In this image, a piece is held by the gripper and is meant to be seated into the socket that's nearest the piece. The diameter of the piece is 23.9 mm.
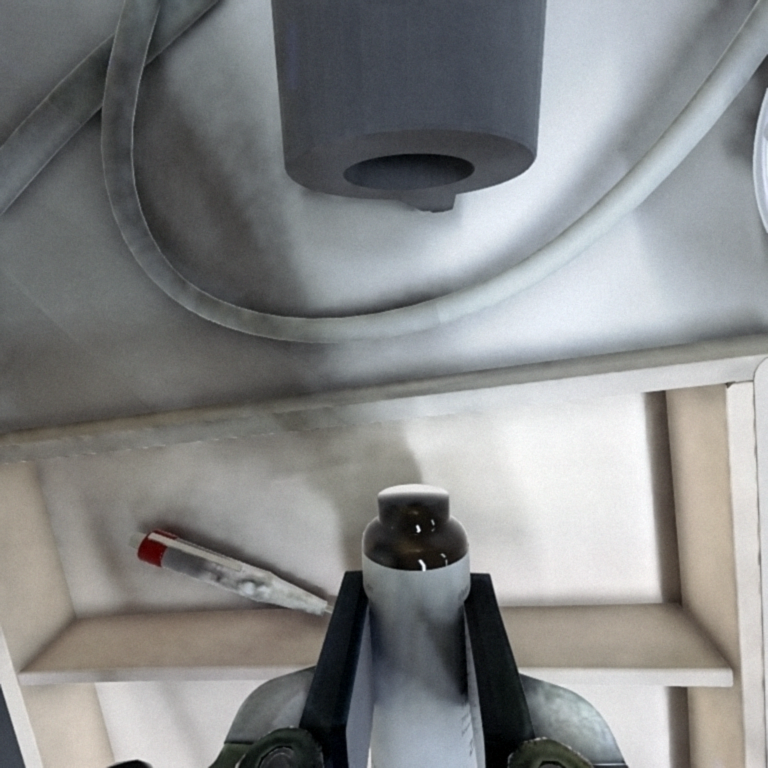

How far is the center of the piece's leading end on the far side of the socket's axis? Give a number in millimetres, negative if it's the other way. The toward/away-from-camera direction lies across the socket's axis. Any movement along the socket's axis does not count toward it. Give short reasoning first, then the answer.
Leading end at [413, 495], socket at [408, 174]
Gap along the axis ≈ 66.8 mm
Pushed straight in, it lands at [409, 163]
Its miss has a component of 11.0 px to the near side
Scale that way ≈ 1.49 px/mm
Offset = 11.0 / 1.49 = 7.4 mm
Final answer: -7.4
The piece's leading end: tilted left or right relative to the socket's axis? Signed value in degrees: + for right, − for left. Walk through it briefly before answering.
Leading end at [413, 495]
50 mm back along its center line: [421, 710]
If it were straight, that would be at [414, 670]
The difference has a component of 5.8 px right
At about 4.14 px/mm, that's 5.8 / 4.14 = 1.4 mm
Its back end leans asin(1.4 / 50) = 2° that way, so its leading end points left
Final answer: -2
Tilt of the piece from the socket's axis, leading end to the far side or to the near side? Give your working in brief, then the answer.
If it were straight, the piece would be seen about 120° from end-on
It's seen about 109° from end-on
Its back end leans 120 - 109 = 11° to the near side, so its leading end points to the far side
Final answer: Far side
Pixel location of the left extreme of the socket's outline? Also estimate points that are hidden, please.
[343, 177]
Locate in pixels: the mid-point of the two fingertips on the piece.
[418, 607]
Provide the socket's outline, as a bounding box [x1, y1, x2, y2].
[342, 153, 474, 190]
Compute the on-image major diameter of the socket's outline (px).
132 px
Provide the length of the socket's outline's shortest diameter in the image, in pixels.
36 px
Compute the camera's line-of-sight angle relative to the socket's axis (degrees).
76°
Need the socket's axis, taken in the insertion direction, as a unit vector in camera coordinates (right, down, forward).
[-0.03, -0.97, -0.25]
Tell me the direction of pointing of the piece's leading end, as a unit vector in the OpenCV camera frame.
[-0.04, -1.00, -0.05]
